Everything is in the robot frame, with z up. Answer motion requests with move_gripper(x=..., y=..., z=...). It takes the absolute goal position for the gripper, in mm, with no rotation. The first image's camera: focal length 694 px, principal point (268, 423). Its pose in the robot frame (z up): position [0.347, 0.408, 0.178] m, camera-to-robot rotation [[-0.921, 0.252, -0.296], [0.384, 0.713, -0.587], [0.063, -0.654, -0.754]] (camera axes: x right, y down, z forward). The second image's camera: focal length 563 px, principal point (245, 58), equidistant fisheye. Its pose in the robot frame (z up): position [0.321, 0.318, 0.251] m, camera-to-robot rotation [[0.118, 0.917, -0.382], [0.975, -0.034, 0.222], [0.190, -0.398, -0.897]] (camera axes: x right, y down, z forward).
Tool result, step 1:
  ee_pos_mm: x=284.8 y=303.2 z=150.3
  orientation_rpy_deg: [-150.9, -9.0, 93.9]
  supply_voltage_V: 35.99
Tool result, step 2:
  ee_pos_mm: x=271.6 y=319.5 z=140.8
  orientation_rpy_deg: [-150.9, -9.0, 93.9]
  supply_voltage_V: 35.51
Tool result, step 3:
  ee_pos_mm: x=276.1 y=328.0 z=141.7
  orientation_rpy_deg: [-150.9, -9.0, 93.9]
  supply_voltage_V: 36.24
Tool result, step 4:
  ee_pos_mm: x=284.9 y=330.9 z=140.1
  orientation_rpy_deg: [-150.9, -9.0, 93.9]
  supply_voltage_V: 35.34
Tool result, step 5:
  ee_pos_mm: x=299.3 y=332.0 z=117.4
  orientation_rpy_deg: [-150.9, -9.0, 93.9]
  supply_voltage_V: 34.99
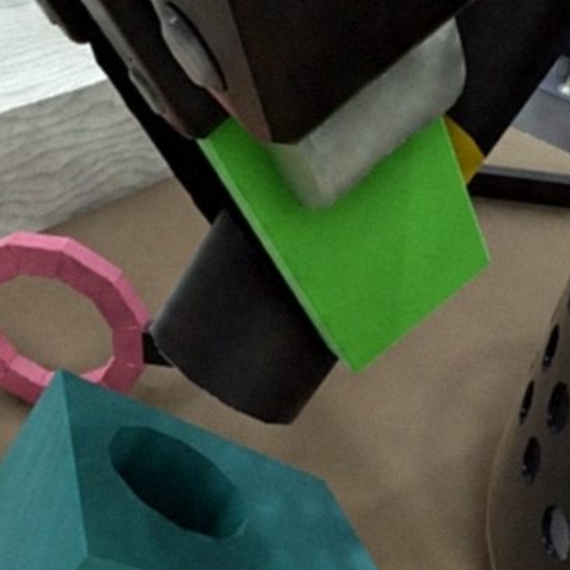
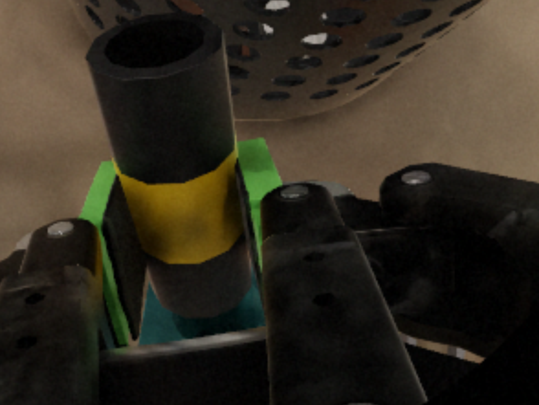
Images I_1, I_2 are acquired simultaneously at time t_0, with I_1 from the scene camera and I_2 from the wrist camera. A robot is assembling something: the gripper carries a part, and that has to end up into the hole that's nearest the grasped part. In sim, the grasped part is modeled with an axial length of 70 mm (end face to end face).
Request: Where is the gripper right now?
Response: x=299.3 y=332.0 z=117.4

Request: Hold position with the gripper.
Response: move_gripper(x=299.3, y=332.0, z=117.4)
